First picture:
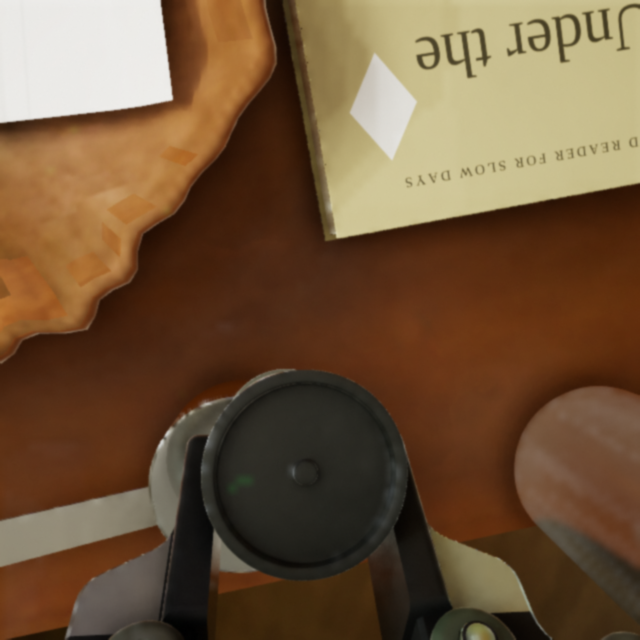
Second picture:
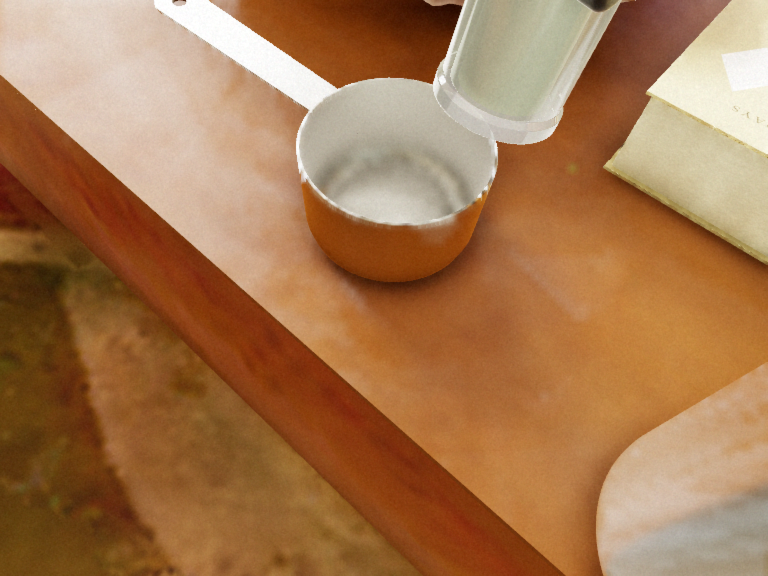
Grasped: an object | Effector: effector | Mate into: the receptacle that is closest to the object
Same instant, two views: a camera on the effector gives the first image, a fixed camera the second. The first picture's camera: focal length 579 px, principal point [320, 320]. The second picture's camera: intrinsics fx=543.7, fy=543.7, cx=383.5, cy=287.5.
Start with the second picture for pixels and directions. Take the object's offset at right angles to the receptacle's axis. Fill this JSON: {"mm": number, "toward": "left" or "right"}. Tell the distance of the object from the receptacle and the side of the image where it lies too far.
{"mm": 23, "toward": "right"}
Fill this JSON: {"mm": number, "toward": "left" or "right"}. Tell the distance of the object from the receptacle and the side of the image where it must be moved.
{"mm": 23, "toward": "left"}
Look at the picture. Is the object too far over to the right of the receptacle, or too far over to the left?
right
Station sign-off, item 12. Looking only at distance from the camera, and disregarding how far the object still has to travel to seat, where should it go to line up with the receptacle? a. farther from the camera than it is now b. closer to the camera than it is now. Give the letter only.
b
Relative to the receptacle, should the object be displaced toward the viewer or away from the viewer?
Toward the viewer
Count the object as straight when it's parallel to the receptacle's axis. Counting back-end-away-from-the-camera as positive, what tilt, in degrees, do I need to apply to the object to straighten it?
-9 degrees
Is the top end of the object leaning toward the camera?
No
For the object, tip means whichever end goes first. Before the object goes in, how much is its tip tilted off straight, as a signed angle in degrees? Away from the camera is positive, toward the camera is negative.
-9°
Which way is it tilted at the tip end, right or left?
left
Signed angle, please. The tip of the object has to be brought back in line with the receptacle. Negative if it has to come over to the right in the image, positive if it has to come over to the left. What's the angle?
-8°
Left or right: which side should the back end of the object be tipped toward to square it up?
Left
